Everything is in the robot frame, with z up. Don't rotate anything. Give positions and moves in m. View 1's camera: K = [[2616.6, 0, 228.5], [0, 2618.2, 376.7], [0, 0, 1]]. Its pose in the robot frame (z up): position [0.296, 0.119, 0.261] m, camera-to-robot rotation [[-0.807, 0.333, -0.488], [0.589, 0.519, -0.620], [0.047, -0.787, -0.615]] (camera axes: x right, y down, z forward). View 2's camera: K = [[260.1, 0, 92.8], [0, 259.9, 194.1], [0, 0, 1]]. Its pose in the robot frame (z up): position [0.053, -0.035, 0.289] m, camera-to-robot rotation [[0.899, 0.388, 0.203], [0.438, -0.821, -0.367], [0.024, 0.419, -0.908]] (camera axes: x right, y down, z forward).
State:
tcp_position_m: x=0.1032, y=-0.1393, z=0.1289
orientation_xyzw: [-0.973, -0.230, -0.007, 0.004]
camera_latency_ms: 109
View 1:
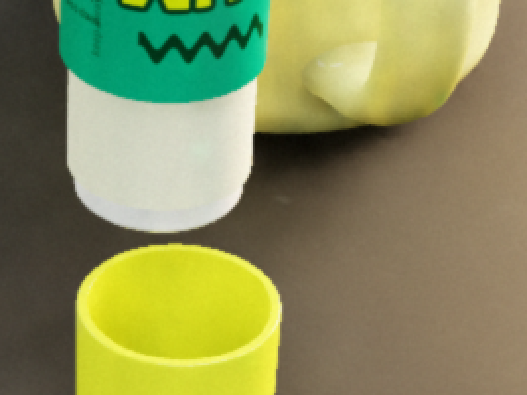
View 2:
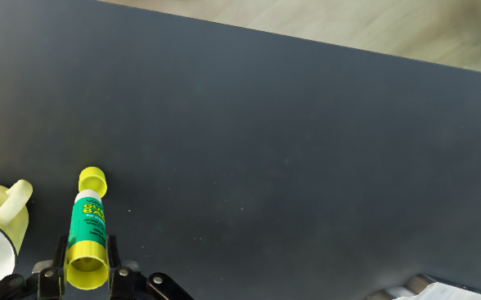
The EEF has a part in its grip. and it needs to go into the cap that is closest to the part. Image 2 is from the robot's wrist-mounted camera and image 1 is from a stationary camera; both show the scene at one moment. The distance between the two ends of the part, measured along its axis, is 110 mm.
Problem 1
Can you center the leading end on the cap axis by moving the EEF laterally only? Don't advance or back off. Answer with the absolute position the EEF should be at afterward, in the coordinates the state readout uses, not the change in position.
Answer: x=0.1047, y=-0.1309, z=0.1289
